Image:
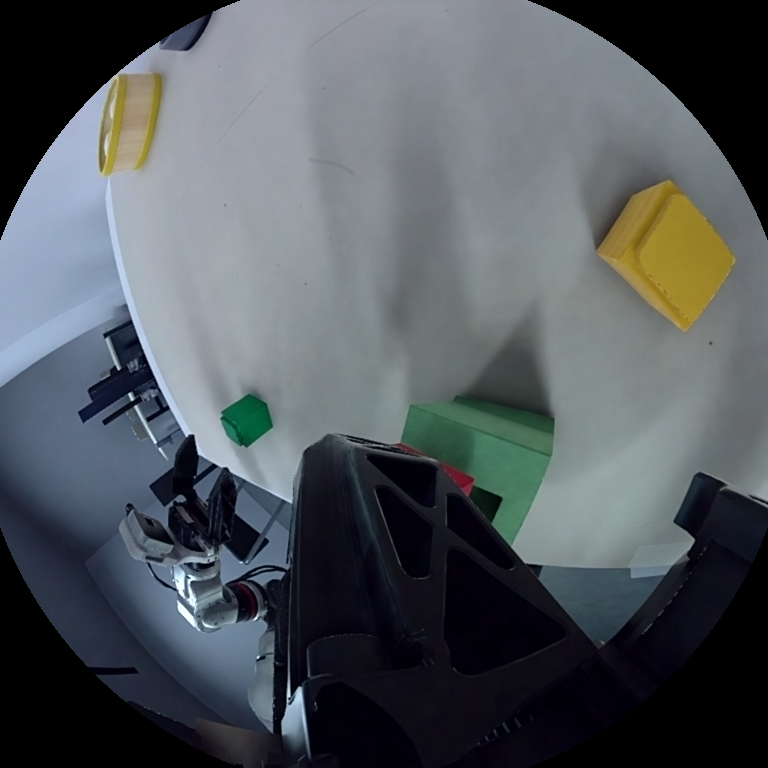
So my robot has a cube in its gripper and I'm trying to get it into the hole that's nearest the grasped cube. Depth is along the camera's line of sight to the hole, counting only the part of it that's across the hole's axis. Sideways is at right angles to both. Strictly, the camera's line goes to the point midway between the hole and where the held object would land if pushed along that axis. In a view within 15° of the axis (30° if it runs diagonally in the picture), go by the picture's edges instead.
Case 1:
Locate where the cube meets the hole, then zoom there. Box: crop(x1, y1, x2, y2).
crop(280, 390, 560, 670)
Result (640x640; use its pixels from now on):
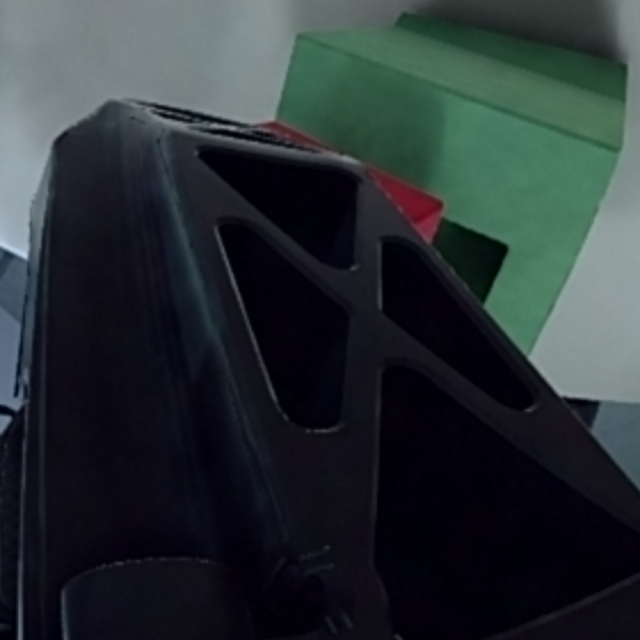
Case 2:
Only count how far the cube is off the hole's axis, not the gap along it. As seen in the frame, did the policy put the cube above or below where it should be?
Above
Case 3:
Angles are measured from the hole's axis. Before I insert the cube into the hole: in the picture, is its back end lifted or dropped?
Lifted
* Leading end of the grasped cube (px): (322, 248)
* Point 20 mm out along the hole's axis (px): (317, 344)
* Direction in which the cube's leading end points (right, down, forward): [0.63, 0.07, 0.77]
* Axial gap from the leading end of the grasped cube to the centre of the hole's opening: 7 mm
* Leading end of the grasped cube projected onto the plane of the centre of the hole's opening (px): (341, 235)
